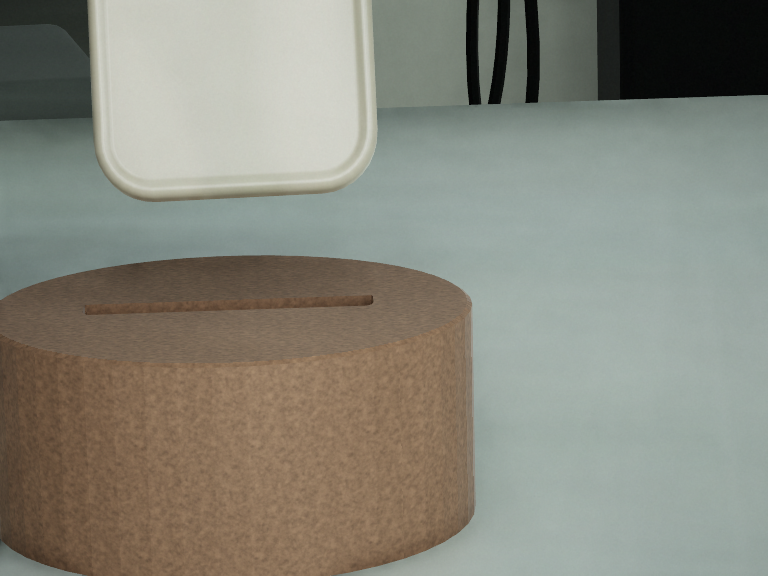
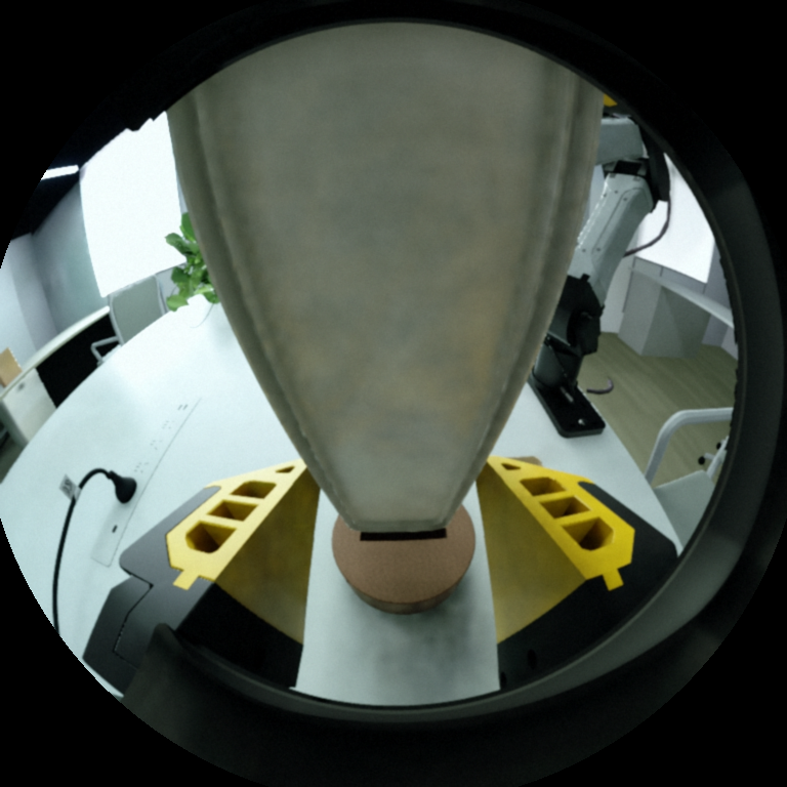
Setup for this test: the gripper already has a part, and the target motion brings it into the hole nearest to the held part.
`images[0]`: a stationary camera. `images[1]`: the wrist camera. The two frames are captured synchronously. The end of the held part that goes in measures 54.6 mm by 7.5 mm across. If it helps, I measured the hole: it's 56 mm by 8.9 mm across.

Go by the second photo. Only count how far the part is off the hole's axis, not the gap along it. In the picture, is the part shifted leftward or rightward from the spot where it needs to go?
It's shifted leftward.

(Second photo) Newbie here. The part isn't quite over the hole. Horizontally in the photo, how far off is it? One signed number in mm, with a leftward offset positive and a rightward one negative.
+3 mm

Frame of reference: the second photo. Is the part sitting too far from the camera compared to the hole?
No

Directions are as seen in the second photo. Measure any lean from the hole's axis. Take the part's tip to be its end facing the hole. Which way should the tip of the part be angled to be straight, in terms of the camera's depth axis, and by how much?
Toward the camera, 14°

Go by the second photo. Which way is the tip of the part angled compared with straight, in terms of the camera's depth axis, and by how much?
Away from the camera, 14°
